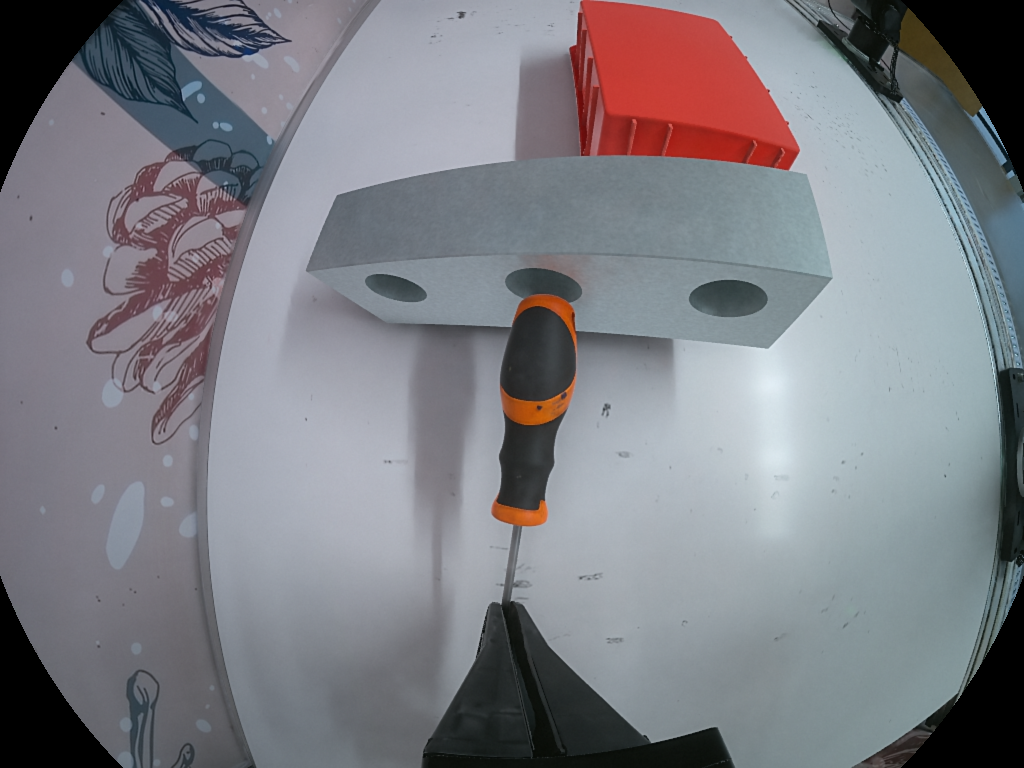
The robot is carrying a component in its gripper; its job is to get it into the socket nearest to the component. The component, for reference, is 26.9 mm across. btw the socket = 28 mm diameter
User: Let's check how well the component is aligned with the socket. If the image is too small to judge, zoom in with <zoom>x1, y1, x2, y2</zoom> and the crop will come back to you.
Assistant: <zoom>420, 210, 780, 570</zoom>
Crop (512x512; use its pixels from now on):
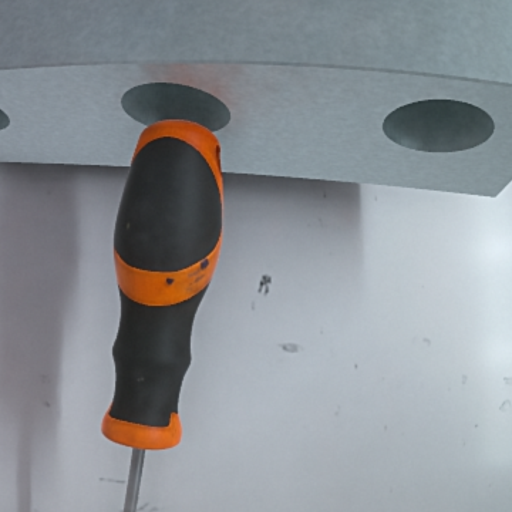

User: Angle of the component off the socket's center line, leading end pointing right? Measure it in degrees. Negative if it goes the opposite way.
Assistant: -2

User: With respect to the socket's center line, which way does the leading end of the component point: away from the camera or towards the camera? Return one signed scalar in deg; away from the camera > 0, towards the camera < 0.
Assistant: -8

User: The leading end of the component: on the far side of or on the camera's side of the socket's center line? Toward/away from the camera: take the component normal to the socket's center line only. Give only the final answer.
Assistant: far side
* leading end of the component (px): [182, 123]
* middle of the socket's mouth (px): [175, 110]
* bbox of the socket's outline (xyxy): [121, 82, 230, 134]
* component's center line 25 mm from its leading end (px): [169, 220]
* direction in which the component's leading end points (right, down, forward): [0.14, -0.99, 0.05]
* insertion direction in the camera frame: [0.17, -0.97, 0.19]
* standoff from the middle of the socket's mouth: 1.6 mm
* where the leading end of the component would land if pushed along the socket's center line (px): [183, 117]
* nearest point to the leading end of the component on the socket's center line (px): [174, 116]
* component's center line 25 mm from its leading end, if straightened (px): [167, 217]
